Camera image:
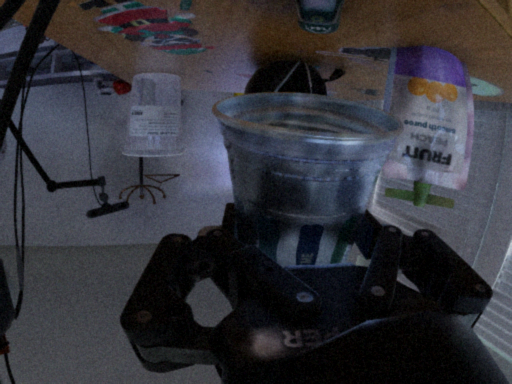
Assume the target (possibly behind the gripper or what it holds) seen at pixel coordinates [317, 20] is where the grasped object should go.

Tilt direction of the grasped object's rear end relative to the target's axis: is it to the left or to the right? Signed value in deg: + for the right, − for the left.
0

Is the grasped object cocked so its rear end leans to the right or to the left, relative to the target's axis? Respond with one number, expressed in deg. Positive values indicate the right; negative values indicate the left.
0

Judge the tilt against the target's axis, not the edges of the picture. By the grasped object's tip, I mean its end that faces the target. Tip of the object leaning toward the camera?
Yes

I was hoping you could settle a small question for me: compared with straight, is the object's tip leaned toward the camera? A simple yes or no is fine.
Yes

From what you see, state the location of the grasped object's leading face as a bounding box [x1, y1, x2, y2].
[212, 91, 404, 135]

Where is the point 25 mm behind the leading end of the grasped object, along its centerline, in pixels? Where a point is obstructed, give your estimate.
x=304, y=151

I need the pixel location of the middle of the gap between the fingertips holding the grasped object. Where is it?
x=292, y=211

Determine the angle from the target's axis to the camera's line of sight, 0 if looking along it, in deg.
65

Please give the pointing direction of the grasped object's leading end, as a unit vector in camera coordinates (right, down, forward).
[0.02, -0.86, -0.51]

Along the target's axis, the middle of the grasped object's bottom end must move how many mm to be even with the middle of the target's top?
47.4 mm

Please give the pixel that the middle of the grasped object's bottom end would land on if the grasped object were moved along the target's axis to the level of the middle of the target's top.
x=314, y=19
